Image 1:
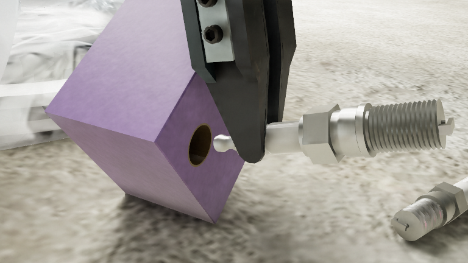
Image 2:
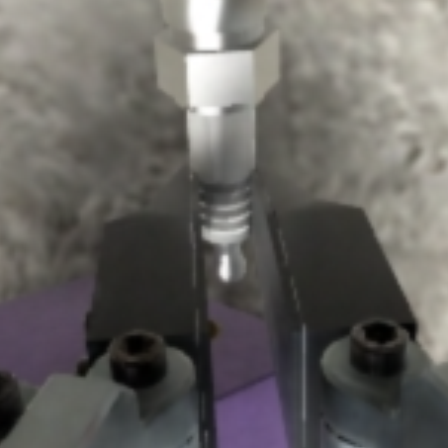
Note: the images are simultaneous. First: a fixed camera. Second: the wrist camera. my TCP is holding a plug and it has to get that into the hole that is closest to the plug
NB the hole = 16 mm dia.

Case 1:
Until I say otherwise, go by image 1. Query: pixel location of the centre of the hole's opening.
(200, 145)

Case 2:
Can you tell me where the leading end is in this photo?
(217, 143)

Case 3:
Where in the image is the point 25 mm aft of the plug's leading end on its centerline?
(281, 137)

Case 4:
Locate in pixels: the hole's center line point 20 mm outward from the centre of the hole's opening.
(246, 157)

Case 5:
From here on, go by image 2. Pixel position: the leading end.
(228, 272)

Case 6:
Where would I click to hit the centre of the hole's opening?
(176, 332)

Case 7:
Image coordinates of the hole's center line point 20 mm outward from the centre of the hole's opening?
(167, 231)

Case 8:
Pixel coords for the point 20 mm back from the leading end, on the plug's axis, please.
(223, 174)

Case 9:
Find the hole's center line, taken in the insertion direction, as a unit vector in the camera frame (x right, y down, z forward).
[0.08, 0.96, 0.25]

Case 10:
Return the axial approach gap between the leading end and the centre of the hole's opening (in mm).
13.7 mm

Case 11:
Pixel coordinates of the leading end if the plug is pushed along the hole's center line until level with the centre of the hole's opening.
(233, 345)

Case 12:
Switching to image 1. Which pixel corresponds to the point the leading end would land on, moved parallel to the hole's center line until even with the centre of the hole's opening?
(185, 135)

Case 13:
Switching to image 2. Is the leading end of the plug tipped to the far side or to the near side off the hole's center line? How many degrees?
far side, 19°

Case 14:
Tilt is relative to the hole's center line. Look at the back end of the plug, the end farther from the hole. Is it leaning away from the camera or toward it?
Toward it

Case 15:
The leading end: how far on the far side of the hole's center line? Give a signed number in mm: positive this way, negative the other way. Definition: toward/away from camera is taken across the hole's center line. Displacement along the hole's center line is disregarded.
-8.0

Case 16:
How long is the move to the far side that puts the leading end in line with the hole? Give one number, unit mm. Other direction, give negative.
8.0

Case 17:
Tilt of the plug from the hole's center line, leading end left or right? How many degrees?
0°
